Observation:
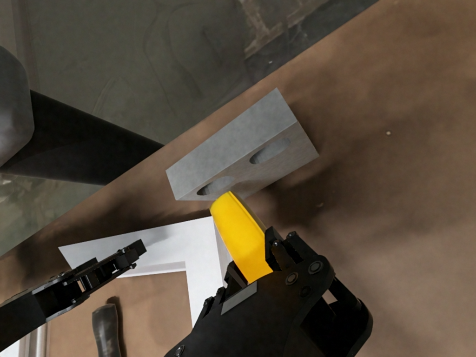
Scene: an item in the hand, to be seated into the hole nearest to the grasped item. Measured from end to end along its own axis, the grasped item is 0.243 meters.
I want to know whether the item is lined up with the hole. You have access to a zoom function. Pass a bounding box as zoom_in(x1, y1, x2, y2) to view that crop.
zoom_in(150, 160, 290, 300)
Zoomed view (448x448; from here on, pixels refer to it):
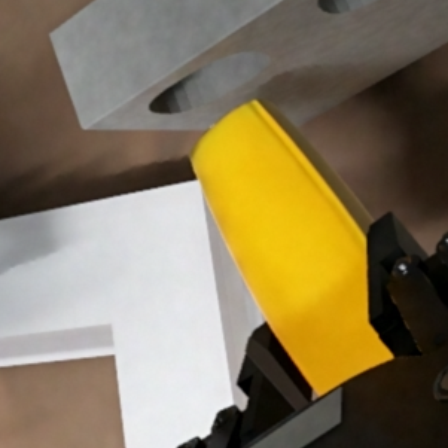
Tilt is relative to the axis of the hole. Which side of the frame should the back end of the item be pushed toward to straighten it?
Left
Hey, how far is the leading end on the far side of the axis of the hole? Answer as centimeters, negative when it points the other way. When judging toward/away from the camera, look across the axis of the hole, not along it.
+0.54
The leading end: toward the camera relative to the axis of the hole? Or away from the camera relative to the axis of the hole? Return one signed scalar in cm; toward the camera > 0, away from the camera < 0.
-0.54
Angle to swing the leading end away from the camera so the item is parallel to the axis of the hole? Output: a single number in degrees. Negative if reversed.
-8.6
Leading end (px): (226, 122)
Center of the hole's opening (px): (210, 84)
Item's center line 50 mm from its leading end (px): (337, 294)
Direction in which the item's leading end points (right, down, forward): [-0.53, -0.74, 0.41]
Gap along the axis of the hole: 0.94 cm
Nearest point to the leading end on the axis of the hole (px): (224, 117)
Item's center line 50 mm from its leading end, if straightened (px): (306, 314)
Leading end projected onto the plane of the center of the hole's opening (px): (212, 90)
